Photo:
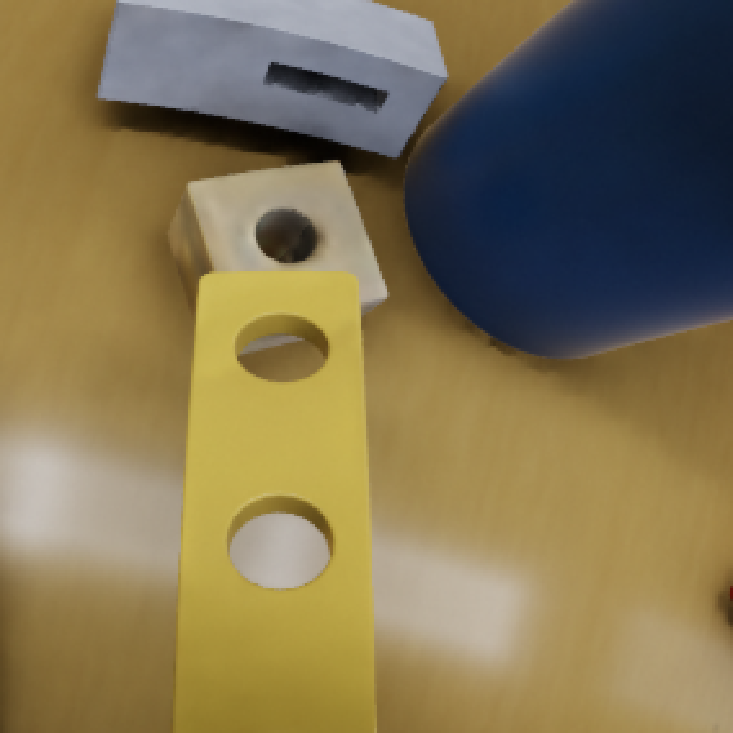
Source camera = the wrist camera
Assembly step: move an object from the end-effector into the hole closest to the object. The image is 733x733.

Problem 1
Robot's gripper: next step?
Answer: Roll the object 16° clockwise, as seen from its tail end. Move the object 0.009 m to the right and 0.004 m further from the camera. Then slide it straight in.
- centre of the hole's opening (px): (326, 86)
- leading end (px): (280, 278)
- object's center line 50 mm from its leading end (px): (273, 582)
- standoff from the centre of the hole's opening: 0.061 m
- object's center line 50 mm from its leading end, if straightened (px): (281, 585)
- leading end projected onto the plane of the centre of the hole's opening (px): (278, 71)
